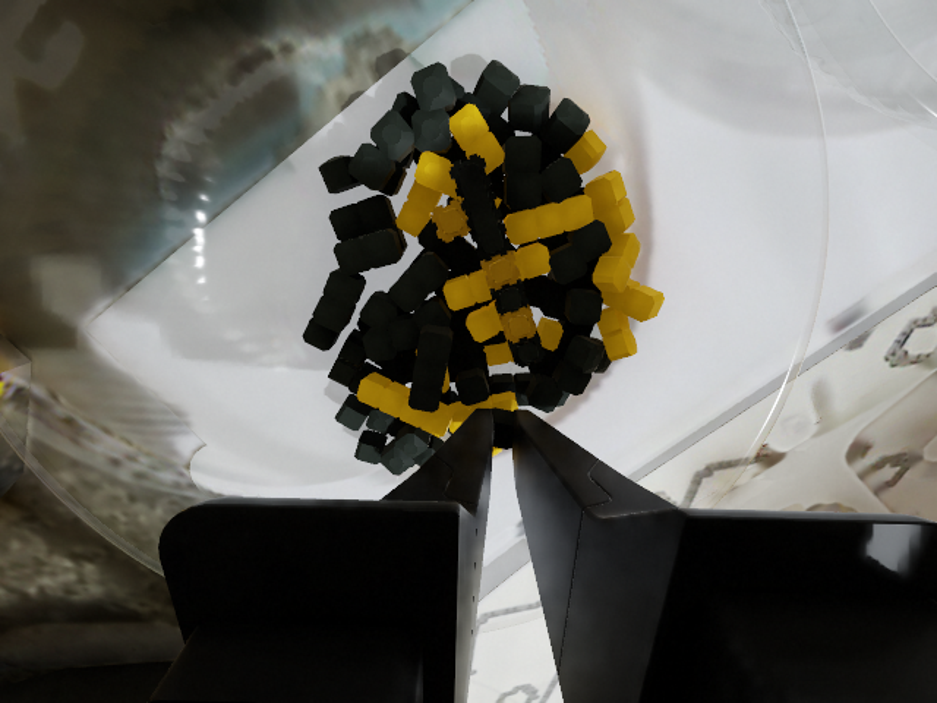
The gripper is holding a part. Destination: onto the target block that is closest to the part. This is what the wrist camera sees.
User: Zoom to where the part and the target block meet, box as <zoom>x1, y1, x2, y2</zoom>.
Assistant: <zoom>430, 350, 590, 510</zoom>
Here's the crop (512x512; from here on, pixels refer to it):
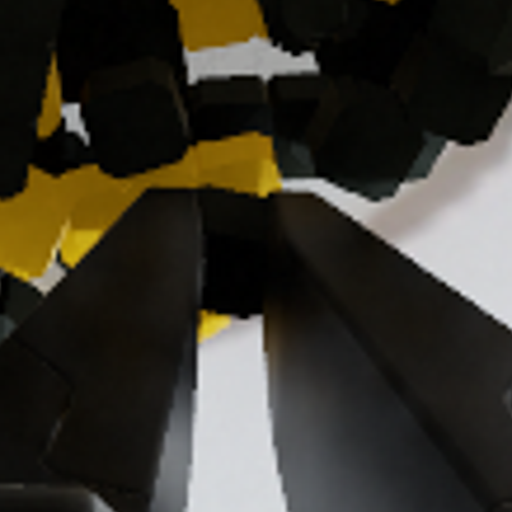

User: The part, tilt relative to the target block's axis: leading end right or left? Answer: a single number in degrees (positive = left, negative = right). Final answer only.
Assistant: -1

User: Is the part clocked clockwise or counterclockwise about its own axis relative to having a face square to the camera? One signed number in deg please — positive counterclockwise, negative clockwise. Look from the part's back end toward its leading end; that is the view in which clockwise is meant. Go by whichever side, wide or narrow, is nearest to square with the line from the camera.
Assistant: -21

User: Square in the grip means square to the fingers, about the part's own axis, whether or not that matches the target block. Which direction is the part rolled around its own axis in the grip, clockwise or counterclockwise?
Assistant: clockwise

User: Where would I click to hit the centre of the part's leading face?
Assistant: (223, 228)

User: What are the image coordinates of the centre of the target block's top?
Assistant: (169, 219)

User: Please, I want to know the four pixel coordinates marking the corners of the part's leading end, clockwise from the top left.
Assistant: (190, 180), (283, 200), (255, 273), (164, 255)

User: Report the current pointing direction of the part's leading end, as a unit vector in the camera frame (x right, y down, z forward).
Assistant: [0.01, -0.48, 0.88]

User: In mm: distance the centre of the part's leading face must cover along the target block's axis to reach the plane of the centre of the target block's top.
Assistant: 3 mm

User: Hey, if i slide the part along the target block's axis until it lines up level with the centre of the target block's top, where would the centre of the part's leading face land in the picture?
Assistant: (220, 209)
